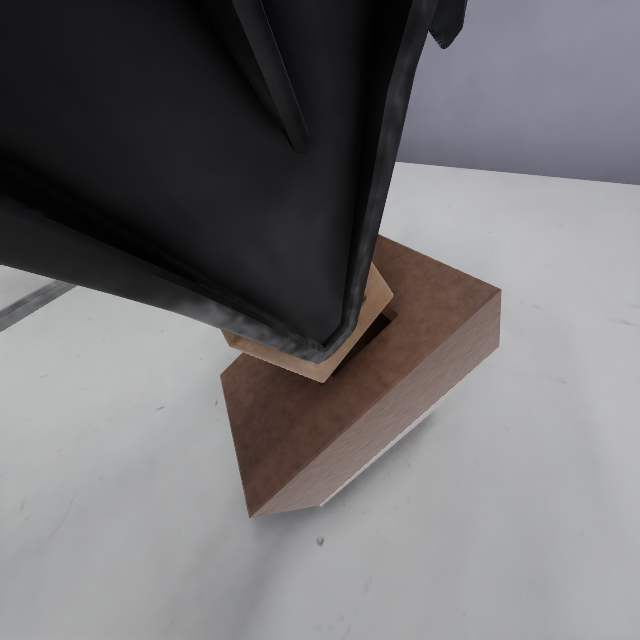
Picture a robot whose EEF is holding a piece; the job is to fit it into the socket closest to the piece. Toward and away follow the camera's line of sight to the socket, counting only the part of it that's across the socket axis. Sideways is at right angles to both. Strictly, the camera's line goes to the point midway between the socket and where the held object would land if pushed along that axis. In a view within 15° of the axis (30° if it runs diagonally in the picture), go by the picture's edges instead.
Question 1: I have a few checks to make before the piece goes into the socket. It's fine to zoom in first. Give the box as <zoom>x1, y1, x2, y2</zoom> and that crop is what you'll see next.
<zoom>230, 210, 460, 440</zoom>
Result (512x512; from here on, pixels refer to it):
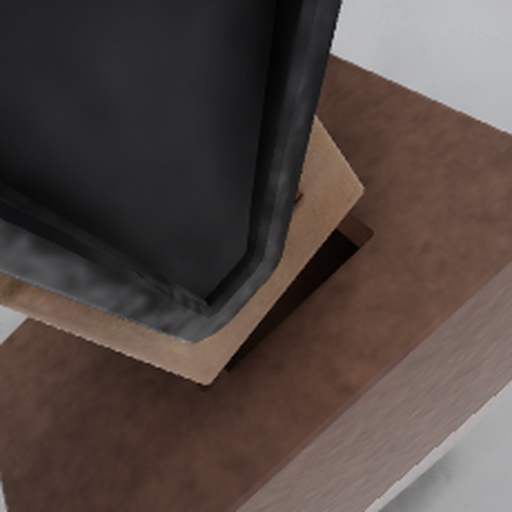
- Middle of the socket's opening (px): (229, 249)
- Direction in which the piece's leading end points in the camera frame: [0.55, 0.41, 0.73]
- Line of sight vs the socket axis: 42.3°
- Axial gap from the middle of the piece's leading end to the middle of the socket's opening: 0.88 cm
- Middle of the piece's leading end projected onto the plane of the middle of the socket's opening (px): (244, 260)
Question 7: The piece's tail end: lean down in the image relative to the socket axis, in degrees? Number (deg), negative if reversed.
3.1
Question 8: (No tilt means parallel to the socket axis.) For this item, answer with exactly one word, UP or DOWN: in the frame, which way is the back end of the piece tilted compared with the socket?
DOWN
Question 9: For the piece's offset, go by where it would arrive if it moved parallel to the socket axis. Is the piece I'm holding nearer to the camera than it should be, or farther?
It's nearer than it should be.
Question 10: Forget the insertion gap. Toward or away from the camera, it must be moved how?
Away from the camera
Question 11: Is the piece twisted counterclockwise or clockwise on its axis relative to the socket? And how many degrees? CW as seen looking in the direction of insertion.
7.2° counterclockwise
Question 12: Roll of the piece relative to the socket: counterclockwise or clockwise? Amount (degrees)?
7.2° counterclockwise
